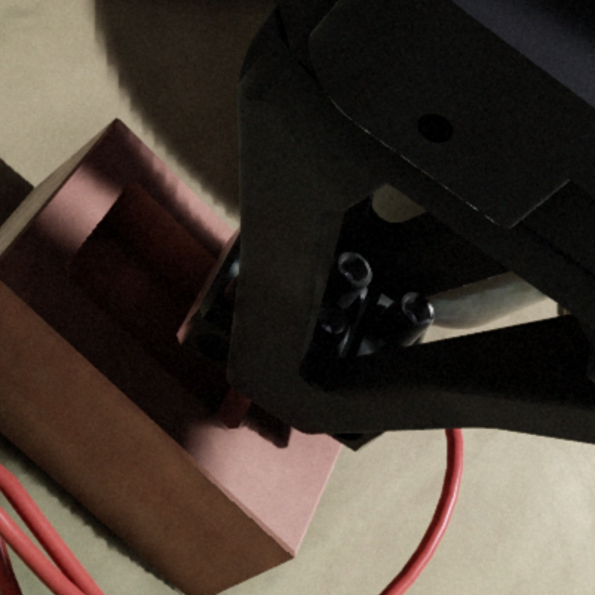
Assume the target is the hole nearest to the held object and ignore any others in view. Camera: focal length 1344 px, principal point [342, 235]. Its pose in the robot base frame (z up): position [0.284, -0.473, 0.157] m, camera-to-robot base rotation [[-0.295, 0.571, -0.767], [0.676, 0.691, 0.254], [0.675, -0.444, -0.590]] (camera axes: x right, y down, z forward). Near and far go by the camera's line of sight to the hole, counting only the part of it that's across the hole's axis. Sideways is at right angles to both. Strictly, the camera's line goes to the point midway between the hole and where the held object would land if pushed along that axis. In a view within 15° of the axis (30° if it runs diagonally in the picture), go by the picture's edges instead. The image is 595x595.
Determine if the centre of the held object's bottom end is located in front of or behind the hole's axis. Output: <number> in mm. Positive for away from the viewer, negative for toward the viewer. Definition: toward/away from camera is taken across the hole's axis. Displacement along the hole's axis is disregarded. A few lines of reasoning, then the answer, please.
Leading end at [290, 347], hole at [182, 303]
Gap along the axis ≈ 5.8 mm
Pushed straight in, it lands at [264, 363]
Its miss has a component of 37.1 px away from the viewer
Scale that way ≈ 4.68 px/mm
Offset = 37.1 / 4.68 = 7.9 mm
Answer: +7.9
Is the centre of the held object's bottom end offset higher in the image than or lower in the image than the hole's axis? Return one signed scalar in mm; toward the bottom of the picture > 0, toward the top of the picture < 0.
+13.8
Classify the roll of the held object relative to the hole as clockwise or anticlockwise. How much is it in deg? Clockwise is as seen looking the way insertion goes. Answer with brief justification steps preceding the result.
Across its leading end, its midline runs from [199, 290] to [379, 402]
Matched to the hole, that would run from [202, 285] to [376, 408]
So it's rolled about 4° anticlockwise
Answer: 4° anticlockwise
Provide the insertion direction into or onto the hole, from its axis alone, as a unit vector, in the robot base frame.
[0.00, 0.00, -1.00]
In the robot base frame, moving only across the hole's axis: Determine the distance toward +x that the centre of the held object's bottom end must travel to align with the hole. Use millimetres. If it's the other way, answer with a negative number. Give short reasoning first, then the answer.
Move toward the bottom of the picture ≈ -13.8 mm, along [0.33, 0.94, 0.00]
Move away from the viewer ≈ -7.9 mm, along [-0.94, 0.33, 0.00]
x: -13.8 × 0.33 + -7.9 × -0.94 = 2.9 mm
Answer: +2.9
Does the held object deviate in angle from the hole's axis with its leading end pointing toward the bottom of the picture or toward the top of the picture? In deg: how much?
9° down
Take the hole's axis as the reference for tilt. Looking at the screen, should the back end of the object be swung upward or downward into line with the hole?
downward
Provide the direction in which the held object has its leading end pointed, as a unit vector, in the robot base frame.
[-0.13, 0.22, -0.97]
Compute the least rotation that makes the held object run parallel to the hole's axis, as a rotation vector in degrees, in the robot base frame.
[-13, -7, 0]
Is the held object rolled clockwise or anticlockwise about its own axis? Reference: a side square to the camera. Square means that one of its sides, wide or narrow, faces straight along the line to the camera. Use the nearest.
anticlockwise
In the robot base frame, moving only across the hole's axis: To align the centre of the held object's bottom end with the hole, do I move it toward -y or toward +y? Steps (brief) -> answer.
Move toward the bottom of the picture ≈ -13.8 mm, along [0.33, 0.94, 0.00]
Move away from the viewer ≈ -7.9 mm, along [-0.94, 0.33, 0.00]
y: -13.8 × 0.94 + -7.9 × 0.33 = -15.6 mm
Answer: -y
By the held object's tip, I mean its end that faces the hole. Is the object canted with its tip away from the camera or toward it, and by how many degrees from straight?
Tip away from the camera, 11°
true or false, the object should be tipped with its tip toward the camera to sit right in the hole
true
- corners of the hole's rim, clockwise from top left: [132, 178], [288, 331], [234, 434], [61, 271]
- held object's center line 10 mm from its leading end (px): [321, 315]
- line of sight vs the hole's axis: 47°
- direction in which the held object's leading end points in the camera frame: [-0.47, 0.51, 0.72]
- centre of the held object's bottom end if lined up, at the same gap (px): [207, 286]
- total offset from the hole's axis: 15.9 mm
